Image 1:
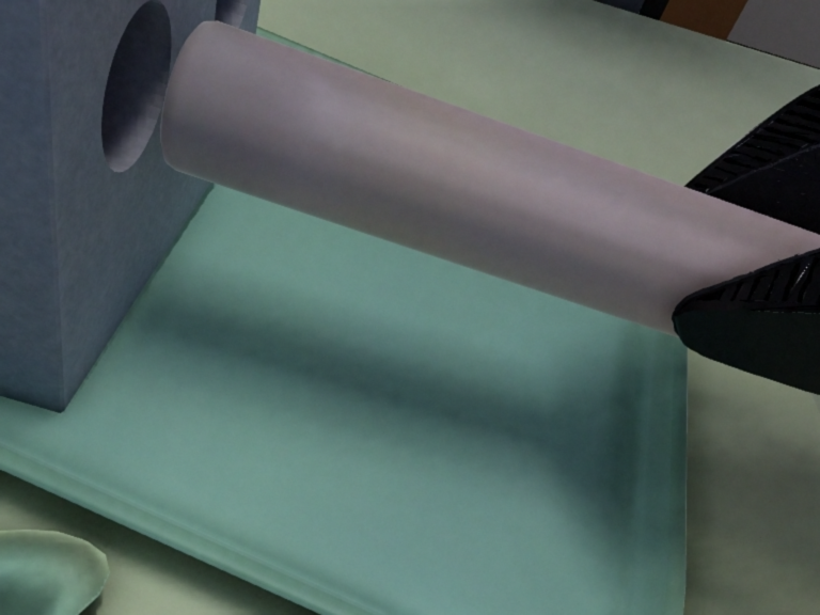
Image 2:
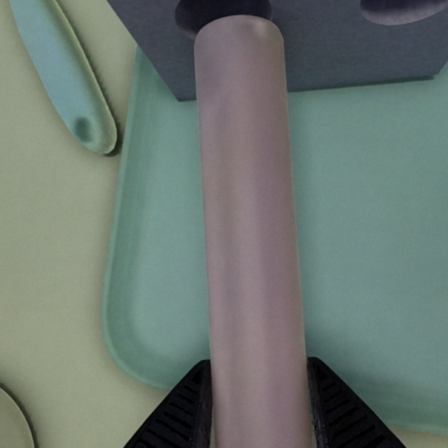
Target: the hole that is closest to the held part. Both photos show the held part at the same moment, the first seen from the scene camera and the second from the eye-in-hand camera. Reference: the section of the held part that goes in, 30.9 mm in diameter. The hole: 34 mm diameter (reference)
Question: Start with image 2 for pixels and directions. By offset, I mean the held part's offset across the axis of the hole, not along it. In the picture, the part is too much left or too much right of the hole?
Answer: Too much right
